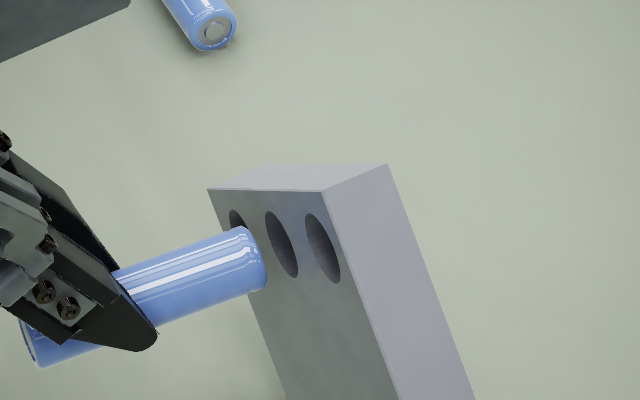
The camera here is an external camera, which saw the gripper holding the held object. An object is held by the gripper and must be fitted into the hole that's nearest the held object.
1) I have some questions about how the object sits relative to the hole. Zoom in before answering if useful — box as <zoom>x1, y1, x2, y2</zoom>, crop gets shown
<zoom>120, 160, 340, 380</zoom>
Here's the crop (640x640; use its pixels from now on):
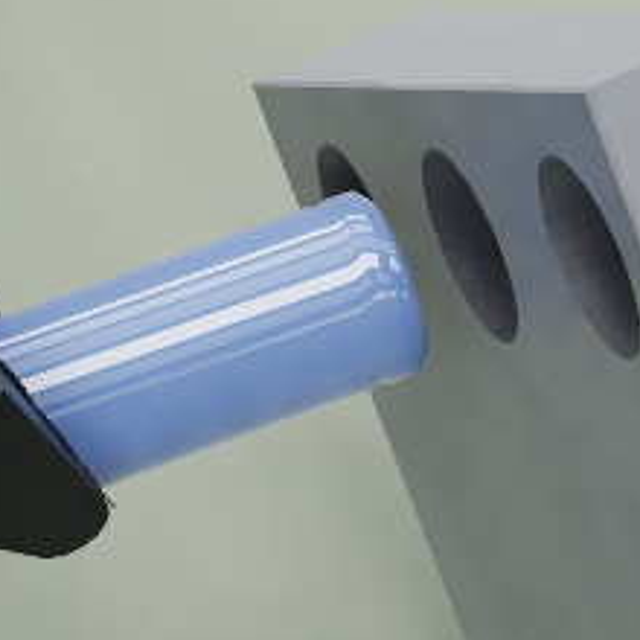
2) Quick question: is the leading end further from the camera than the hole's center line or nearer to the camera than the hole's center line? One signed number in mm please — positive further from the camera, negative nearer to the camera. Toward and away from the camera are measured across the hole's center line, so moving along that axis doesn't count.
0.4
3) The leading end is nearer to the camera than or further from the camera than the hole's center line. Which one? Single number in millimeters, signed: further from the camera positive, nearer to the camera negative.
0.4
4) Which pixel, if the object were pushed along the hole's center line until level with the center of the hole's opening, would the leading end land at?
[468, 247]
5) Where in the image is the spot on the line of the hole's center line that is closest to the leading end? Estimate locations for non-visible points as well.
[393, 278]
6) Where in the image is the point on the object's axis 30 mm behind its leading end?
[90, 389]
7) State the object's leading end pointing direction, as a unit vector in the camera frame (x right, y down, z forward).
[0.91, -0.33, 0.24]
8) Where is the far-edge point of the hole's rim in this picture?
[444, 256]
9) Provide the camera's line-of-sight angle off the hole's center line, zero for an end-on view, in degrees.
75 degrees
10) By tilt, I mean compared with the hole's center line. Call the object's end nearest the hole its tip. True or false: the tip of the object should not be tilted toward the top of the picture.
False
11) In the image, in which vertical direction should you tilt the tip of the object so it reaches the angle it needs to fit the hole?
Up
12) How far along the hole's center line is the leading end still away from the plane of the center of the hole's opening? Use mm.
7.9 mm
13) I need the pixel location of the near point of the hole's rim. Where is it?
[495, 235]
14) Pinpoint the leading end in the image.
[392, 279]
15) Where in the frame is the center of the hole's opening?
[469, 246]
